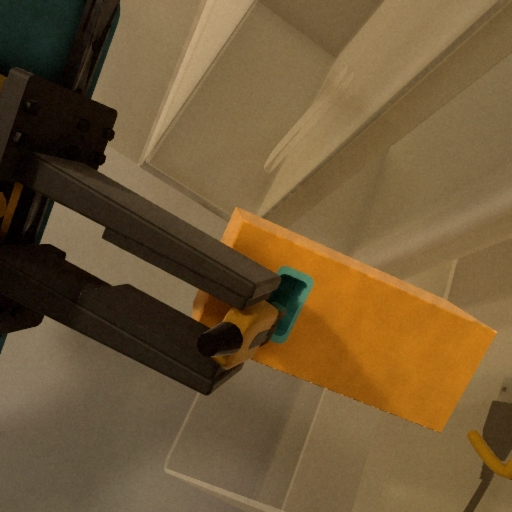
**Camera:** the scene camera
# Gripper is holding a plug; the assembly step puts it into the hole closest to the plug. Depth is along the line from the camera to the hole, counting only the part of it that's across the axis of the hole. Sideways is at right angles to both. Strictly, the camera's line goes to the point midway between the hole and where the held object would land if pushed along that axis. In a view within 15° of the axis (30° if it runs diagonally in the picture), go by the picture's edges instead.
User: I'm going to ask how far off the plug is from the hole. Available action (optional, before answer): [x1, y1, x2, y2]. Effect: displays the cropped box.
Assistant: [140, 200, 410, 470]
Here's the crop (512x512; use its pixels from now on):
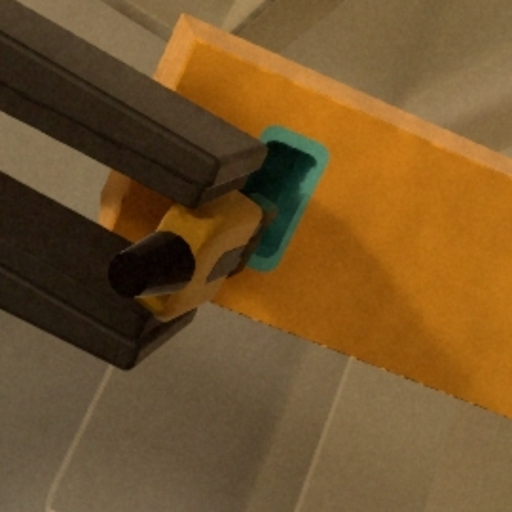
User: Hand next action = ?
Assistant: Tilt the plug's rear end 21 degrees to the right and 23 degrees away from the viewer, pivoting on its leading end. Turn it 6 degrees anticlockwise, as seen from its rear end. Move the plug 4.9 mm to the right and 2.3 mm toward the viewer. Then guide it straight in.
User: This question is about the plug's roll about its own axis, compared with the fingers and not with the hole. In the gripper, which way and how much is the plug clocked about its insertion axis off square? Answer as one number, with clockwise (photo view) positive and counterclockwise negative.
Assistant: 7°
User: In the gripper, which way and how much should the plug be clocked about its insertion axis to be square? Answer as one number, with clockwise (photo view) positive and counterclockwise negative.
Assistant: -7°
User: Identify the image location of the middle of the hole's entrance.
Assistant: (269, 199)
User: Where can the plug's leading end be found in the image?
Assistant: (248, 232)
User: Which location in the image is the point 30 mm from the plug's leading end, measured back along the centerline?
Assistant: (163, 262)
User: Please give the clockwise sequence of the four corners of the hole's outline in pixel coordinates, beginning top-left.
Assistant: (267, 136), (321, 159), (271, 261), (218, 240)
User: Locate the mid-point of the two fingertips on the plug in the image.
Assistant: (198, 248)
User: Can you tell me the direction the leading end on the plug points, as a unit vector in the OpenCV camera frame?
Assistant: [0.38, 0.00, 0.93]
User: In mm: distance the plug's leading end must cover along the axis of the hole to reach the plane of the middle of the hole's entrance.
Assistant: 3.1 mm
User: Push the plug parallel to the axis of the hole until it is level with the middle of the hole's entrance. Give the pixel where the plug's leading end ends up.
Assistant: (246, 225)
